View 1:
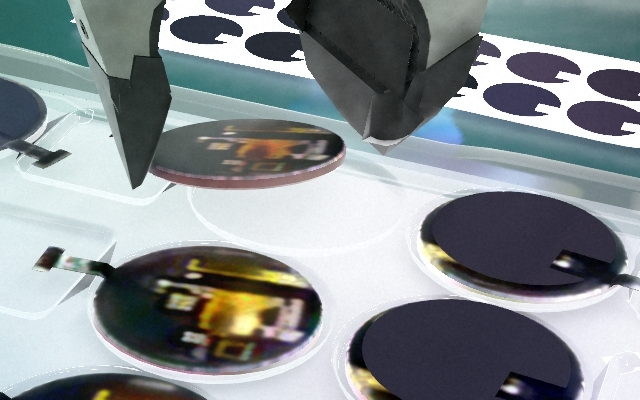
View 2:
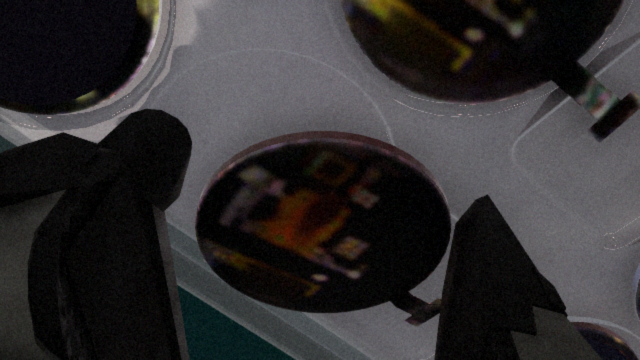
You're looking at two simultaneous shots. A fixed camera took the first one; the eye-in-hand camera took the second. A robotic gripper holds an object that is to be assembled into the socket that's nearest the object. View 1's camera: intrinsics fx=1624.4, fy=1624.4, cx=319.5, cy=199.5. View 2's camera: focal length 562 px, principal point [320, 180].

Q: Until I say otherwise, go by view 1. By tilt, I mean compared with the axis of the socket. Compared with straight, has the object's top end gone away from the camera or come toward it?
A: Away

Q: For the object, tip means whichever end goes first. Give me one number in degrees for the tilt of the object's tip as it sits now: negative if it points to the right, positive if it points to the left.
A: -5°

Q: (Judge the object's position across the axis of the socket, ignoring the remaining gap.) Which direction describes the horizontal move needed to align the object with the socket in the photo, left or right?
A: Right

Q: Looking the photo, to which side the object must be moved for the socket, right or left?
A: Right

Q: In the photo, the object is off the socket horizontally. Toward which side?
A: The left side

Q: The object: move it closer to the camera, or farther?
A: Closer

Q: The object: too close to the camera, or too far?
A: Too far
